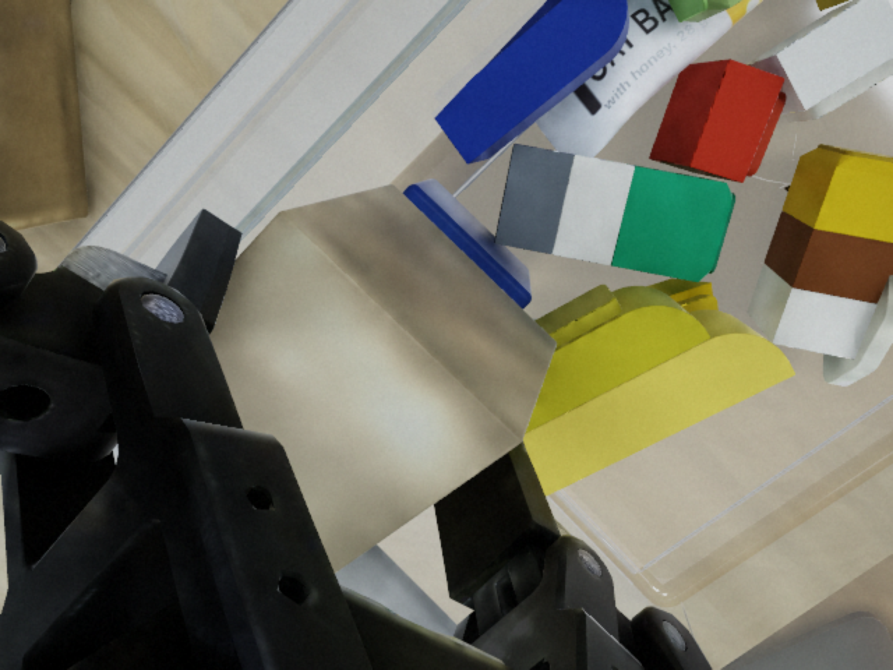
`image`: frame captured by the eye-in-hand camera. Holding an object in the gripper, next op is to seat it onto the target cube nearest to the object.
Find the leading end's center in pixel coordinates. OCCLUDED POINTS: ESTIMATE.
(393, 335)
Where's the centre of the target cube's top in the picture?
(417, 300)
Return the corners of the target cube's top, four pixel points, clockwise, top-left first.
(412, 182), (534, 299), (422, 409), (304, 302)
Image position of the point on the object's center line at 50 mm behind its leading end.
(298, 430)
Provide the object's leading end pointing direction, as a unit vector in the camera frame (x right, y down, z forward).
[0.25, -0.32, 0.91]
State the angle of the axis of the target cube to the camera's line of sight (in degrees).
15 degrees
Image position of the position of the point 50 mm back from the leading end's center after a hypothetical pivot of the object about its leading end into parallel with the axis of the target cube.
(341, 412)
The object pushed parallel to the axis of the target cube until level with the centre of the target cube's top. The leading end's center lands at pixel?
(421, 294)
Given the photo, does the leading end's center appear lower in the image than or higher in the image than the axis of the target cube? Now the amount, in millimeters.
Higher, 2.1 mm
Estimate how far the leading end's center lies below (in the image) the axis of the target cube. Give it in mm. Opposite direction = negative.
-2.1
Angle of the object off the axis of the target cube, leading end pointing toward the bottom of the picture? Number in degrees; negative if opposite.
-4
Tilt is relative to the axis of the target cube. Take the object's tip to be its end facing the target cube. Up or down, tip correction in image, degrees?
Down 4°
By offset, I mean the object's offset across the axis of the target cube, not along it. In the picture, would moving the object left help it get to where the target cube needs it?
Yes
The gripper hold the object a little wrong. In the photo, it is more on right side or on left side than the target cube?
Right side
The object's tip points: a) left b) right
b
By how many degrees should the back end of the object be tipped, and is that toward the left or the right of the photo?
9°, toward the right.
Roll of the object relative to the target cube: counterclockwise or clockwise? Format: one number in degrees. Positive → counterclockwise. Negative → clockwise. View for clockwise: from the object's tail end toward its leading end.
-4
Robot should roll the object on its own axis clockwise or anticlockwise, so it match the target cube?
anticlockwise
